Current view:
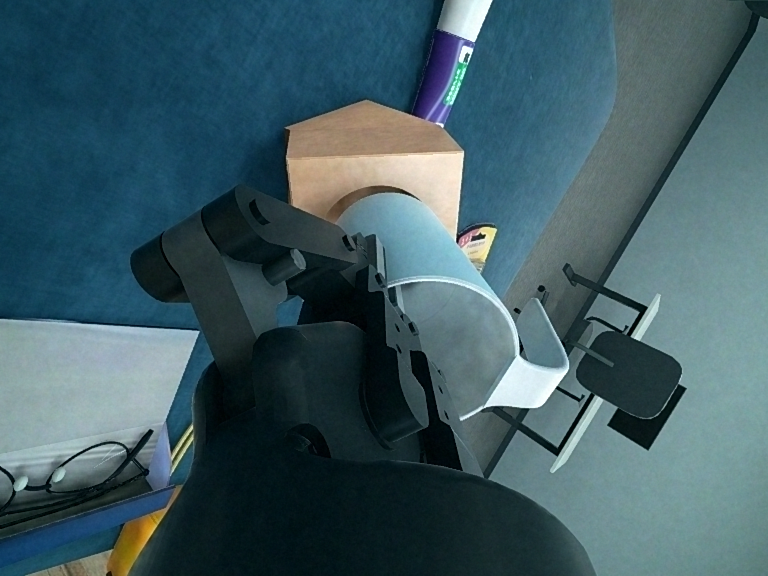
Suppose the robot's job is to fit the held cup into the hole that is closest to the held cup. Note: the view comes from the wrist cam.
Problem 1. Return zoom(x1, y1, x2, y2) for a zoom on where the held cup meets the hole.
zoom(240, 140, 460, 360)
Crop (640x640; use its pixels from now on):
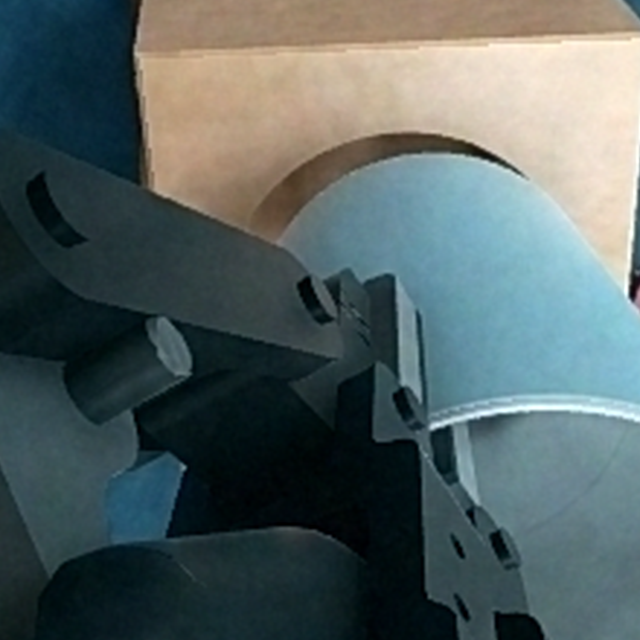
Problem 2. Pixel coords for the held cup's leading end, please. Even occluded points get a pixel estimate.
x=425, y=307
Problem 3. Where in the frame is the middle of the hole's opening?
x=401, y=297
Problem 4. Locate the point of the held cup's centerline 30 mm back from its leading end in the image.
x=445, y=384
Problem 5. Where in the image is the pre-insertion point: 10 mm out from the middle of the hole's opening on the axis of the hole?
x=406, y=319
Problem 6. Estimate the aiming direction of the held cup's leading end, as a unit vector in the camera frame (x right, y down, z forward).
[-0.12, -0.53, 0.84]
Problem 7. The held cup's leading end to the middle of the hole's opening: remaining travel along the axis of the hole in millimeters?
13 mm
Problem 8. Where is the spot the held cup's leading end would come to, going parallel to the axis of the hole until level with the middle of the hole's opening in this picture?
x=417, y=277
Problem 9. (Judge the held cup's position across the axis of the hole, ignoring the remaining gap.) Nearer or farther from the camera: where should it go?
farther
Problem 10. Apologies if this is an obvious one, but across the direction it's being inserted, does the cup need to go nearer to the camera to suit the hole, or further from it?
further
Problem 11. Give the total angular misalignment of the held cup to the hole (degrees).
1°
